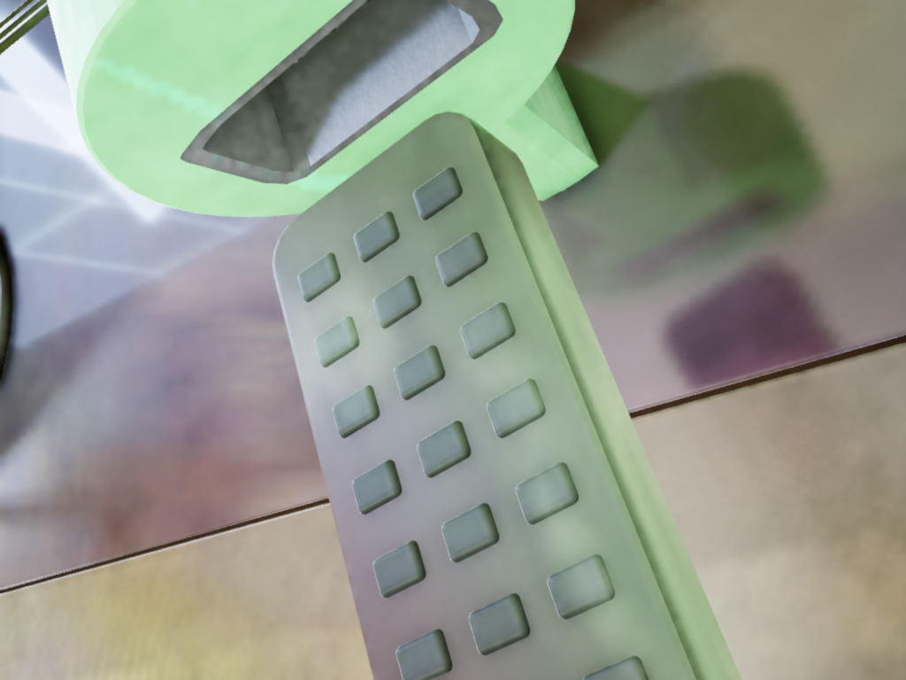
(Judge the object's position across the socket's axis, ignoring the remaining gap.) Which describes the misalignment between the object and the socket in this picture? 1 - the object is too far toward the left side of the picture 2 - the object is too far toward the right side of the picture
2
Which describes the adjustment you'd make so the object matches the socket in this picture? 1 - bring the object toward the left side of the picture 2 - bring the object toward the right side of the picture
1
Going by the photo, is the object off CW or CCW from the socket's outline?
It's off 4° CW.
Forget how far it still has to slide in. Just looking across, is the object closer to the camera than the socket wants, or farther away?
farther away
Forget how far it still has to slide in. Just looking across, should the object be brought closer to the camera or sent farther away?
closer
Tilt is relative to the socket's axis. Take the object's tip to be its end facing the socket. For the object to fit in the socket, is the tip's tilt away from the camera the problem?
Yes
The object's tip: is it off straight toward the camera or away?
Away, by 11°.
